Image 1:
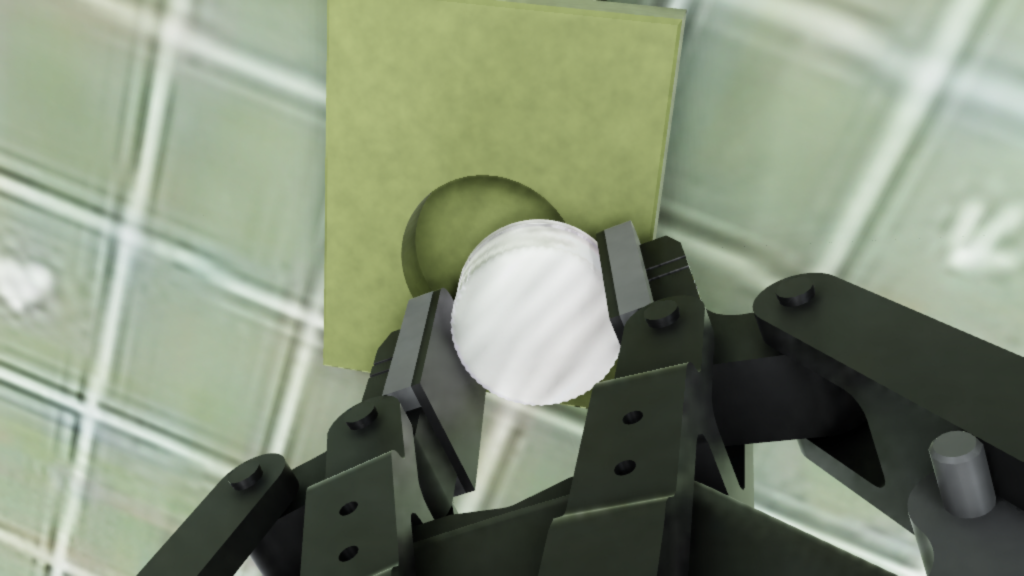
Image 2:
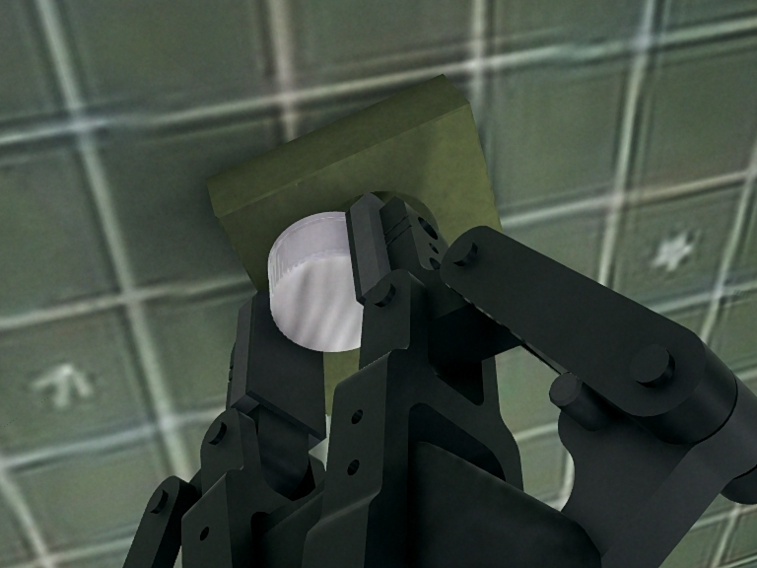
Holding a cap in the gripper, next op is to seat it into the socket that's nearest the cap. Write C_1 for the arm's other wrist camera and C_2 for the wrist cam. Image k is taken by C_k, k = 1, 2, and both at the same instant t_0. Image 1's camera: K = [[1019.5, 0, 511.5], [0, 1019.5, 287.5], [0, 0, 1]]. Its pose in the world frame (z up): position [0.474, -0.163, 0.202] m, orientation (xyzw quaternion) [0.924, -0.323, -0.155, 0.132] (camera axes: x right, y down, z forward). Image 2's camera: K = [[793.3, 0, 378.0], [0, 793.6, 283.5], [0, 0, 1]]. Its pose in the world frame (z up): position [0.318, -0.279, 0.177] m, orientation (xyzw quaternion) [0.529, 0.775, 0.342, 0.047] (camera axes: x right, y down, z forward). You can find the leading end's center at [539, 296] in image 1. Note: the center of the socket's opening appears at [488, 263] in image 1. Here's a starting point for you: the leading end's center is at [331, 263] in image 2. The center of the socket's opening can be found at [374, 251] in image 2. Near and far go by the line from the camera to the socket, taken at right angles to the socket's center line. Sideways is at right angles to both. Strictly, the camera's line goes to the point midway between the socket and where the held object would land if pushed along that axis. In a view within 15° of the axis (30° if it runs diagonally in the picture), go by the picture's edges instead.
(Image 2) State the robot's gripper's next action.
Swing the cap's back end 9 degrees right, pivoting on its leading end. Move the cap 11 mm right and 4 mm farther from the camera. Then guide it straight in.

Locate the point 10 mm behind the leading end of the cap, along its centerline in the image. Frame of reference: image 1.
[538, 317]

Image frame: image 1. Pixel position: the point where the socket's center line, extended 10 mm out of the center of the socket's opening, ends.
[476, 280]

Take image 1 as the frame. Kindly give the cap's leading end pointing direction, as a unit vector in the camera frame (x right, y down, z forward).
[0.05, -0.37, 0.93]

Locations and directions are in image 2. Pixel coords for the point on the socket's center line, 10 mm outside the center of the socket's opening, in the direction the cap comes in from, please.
[385, 274]

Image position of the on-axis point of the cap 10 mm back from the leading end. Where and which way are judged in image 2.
[335, 289]

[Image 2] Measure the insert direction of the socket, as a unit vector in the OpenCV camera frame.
[-0.29, -0.58, 0.76]

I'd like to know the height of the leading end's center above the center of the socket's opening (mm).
3

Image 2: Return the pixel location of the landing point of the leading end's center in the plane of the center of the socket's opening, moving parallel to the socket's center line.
[328, 257]

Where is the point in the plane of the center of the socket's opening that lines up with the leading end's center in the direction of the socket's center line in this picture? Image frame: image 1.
[541, 291]
